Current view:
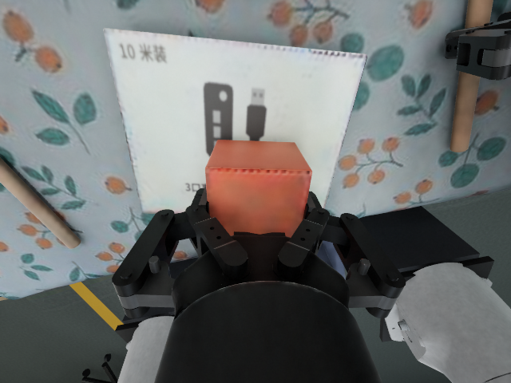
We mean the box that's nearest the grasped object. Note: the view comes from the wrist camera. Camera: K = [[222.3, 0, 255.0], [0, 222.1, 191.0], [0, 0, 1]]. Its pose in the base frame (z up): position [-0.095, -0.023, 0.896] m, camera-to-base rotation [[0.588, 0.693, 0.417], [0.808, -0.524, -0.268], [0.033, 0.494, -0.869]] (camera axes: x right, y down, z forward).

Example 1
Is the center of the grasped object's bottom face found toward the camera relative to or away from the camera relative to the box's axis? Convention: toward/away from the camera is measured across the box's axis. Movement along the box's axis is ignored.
away

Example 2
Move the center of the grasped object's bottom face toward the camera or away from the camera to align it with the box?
toward

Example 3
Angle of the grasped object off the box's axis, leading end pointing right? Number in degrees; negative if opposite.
0

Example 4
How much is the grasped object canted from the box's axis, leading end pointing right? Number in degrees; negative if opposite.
0

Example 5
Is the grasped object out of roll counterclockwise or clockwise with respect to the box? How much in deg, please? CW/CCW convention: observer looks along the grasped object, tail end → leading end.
counterclockwise, 2°

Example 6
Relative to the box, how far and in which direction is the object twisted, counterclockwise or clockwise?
It's twisted 2° counterclockwise.

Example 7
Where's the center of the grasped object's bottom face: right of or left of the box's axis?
right

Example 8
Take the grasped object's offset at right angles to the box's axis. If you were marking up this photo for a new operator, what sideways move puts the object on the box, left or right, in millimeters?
Left, 18.6 mm

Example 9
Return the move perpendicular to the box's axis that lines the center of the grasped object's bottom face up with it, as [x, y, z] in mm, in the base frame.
[-33.0, 2.1, 0.0]

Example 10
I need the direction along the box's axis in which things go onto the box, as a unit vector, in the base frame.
[0.00, 0.00, -1.00]

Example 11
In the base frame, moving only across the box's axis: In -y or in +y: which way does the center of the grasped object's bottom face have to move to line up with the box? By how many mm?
+y, 2.1 mm

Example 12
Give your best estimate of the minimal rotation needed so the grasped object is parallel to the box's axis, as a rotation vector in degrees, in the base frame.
[0, 1, 0]

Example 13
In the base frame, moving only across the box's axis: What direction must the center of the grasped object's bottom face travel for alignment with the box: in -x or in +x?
-x
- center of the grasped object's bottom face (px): (255,173)
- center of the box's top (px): (236,146)
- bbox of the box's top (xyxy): [101, 26, 368, 222]
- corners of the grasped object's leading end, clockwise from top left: (217,139), (295,141), (287,203), (219,201)
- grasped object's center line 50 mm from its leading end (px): (256,199)
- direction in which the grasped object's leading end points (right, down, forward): [-0.03, -0.49, 0.87]
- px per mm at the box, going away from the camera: 1.0

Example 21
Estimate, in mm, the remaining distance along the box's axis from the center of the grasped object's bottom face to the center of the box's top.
Hard to tell from this far: probably 0 to 10 mm. A closer look would help.
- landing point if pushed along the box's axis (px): (255,173)
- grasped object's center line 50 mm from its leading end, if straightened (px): (256,200)
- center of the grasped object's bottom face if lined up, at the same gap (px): (236,147)
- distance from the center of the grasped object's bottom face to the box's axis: 33.1 mm
